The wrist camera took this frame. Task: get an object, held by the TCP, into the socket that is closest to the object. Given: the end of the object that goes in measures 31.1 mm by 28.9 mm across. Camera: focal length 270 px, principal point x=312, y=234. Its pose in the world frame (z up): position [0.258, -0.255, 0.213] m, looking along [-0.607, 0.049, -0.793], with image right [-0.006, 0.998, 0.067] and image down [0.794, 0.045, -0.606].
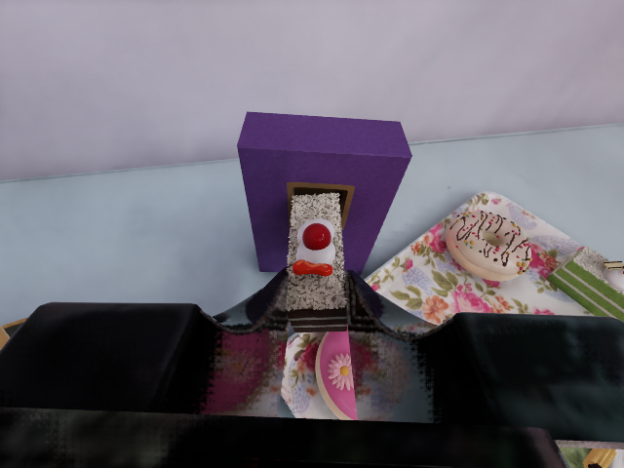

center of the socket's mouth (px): x=318, y=208
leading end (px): x=317, y=210
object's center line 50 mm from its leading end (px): x=317, y=279
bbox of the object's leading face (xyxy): [291, 190, 340, 227]
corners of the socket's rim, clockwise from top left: x=293, y=186, x=348, y=189, x=339, y=226, x=292, y=224
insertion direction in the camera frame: [0.01, -0.79, 0.61]
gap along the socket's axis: 1.4 mm
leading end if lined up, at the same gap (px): x=318, y=210
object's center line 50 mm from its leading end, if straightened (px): x=318, y=280
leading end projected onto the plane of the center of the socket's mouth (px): x=317, y=208
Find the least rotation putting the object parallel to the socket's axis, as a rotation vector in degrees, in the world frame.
[0, 1, 0]
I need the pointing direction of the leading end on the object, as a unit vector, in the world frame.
[-1.00, 0.01, -0.02]
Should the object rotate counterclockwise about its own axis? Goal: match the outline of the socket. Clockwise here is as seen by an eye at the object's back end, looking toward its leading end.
no
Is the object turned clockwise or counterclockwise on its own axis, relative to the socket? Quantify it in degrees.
counterclockwise, 10°
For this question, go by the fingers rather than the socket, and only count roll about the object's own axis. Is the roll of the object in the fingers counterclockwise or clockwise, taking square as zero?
counterclockwise
